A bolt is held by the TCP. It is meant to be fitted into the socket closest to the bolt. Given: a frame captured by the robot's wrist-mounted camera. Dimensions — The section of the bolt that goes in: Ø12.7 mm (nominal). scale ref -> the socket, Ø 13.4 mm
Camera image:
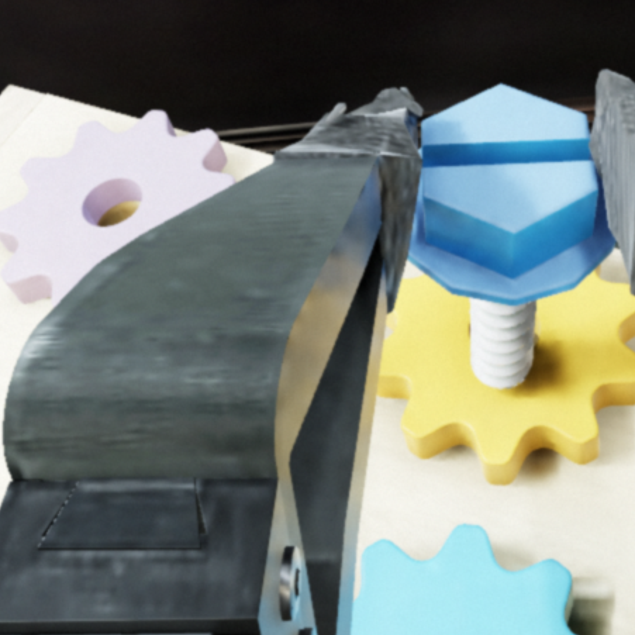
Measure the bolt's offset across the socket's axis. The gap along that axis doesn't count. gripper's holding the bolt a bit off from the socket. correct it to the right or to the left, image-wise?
to the right

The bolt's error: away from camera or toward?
Toward the camera.

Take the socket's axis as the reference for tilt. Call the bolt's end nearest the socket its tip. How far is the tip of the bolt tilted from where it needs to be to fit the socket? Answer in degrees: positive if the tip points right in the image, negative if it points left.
-5°

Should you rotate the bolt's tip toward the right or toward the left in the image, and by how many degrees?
Toward the right, 5°
